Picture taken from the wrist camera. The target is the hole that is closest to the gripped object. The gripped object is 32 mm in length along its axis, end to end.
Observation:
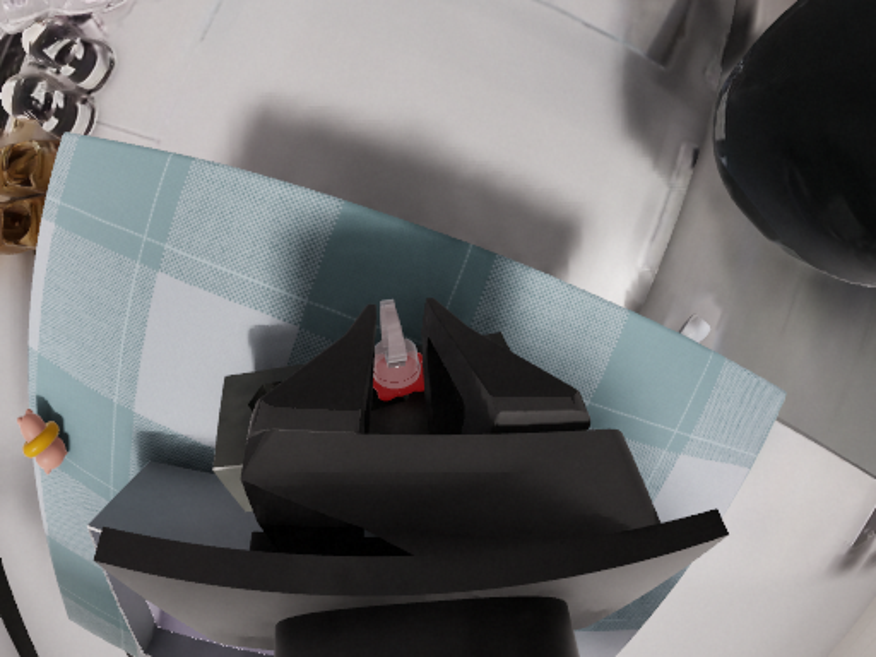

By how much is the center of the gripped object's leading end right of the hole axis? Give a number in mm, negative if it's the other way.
7.9
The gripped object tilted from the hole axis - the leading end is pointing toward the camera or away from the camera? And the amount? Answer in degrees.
0°
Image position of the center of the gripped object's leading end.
[397, 377]
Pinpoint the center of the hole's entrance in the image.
[376, 384]
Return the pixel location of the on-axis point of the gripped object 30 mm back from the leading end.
[391, 311]
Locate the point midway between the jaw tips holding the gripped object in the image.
[399, 316]
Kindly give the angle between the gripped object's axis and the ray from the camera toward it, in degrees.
43°
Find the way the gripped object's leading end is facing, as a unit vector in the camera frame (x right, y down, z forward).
[0.01, 0.75, 0.66]
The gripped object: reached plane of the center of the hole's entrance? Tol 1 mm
yes
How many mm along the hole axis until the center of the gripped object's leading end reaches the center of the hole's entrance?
0.7 mm
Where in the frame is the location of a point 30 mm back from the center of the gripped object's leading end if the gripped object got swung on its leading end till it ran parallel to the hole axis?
[391, 311]
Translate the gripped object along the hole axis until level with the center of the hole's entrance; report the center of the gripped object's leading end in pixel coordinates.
[398, 378]
